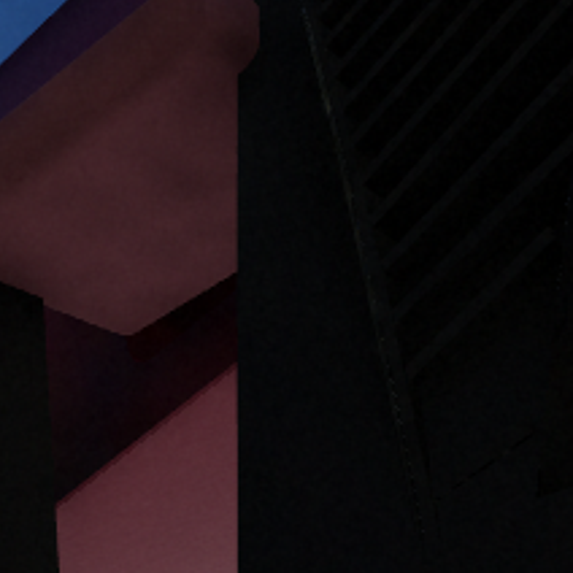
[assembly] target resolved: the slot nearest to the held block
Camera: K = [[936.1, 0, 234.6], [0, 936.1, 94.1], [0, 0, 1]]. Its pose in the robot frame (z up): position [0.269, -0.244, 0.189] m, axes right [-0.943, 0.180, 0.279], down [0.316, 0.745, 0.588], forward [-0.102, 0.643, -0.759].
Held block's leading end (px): x=254, y=230
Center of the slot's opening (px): x=257, y=216
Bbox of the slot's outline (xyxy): [113, 59, 431, 372]
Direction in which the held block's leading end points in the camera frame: [0.66, 0.44, 0.61]
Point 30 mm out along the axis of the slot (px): x=116, y=121
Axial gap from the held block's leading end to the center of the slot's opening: 6 mm
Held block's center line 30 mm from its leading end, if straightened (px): x=100, y=130
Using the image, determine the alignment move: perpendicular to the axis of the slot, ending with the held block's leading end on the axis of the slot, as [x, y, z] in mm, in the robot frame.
[1.3, 0.7, -8.0]
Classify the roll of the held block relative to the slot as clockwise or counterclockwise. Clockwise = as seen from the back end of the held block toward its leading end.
Clockwise
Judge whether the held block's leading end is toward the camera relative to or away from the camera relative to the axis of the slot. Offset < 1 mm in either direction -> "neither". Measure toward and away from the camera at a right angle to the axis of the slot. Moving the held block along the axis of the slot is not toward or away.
Toward
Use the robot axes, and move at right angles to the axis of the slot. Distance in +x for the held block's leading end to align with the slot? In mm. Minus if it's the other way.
1
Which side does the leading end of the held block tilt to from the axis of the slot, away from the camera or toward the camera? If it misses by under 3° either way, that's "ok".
ok
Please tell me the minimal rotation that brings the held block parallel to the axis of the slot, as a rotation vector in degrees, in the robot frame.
[1, 0, -3]
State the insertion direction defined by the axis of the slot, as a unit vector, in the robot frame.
[-0.50, 0.87, 0.00]
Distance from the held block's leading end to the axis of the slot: 8 mm
